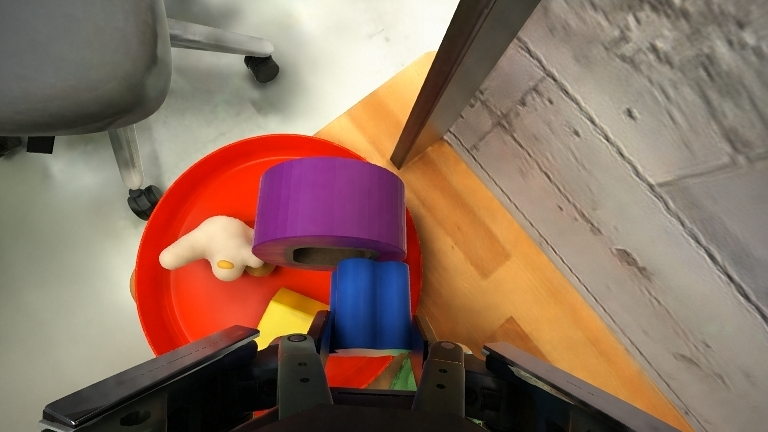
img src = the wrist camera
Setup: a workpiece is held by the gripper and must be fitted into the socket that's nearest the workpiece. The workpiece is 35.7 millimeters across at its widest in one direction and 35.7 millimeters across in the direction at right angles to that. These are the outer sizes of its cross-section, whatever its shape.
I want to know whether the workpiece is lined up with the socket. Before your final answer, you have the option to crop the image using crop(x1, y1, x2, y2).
crop(260, 160, 510, 410)
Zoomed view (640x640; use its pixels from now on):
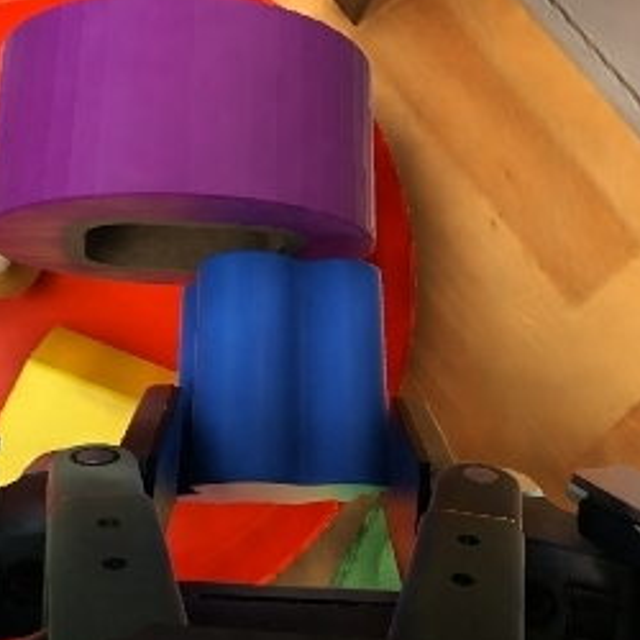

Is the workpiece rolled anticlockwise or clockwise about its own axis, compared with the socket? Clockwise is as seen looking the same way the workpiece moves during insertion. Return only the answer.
Clockwise

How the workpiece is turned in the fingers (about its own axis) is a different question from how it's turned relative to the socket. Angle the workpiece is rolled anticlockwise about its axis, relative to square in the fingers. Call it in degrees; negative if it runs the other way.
-15

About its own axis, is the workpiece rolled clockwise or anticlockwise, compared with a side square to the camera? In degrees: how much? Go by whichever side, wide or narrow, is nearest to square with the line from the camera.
Clockwise, 16°

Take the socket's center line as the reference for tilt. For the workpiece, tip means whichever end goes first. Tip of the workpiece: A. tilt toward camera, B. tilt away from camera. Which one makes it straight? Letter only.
A

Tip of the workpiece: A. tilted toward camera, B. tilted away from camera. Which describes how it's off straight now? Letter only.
B

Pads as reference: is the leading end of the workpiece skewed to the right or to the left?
Left

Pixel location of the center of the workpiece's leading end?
(279, 282)

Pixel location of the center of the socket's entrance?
(182, 249)

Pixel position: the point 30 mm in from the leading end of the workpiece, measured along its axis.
(279, 438)

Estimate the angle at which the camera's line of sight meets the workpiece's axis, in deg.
72°

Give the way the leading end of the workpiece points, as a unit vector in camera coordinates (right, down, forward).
[-0.02, -0.90, 0.44]

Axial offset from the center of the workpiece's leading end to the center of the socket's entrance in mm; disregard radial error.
5 mm

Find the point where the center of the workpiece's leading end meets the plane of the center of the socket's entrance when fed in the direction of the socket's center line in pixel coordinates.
(279, 257)
